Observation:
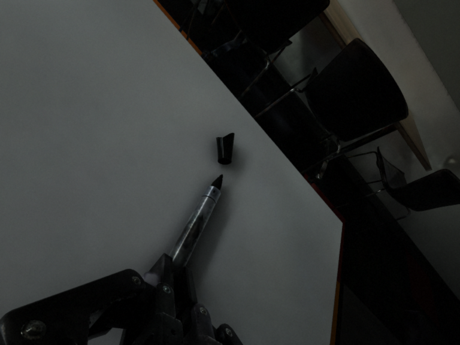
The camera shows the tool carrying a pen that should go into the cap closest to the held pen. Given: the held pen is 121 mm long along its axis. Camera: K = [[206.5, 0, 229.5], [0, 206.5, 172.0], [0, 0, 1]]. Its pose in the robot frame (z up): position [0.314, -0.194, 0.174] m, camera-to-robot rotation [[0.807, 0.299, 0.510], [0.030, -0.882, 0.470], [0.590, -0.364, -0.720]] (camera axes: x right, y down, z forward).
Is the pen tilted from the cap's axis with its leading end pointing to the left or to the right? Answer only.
Right
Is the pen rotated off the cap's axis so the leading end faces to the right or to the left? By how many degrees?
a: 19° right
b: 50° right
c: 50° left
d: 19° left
a
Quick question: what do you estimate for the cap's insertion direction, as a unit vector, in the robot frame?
[0.00, 1.00, 0.02]
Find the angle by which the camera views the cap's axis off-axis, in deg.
60°
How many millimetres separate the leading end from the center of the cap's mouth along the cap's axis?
17 mm
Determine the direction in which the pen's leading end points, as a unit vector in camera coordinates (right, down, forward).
[0.34, -0.69, 0.64]
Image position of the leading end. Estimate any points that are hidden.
[222, 174]
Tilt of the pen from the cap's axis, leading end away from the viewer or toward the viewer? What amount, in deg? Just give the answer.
Away, 14°
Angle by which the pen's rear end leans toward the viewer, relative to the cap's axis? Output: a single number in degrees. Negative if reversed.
14
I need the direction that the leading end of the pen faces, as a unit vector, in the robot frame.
[0.40, 0.92, -0.01]
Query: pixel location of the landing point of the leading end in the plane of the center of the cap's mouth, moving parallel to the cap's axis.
[223, 161]
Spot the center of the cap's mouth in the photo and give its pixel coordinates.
[224, 161]
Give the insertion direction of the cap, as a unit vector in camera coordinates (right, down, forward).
[0.04, -0.89, 0.46]
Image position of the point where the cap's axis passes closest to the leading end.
[223, 174]
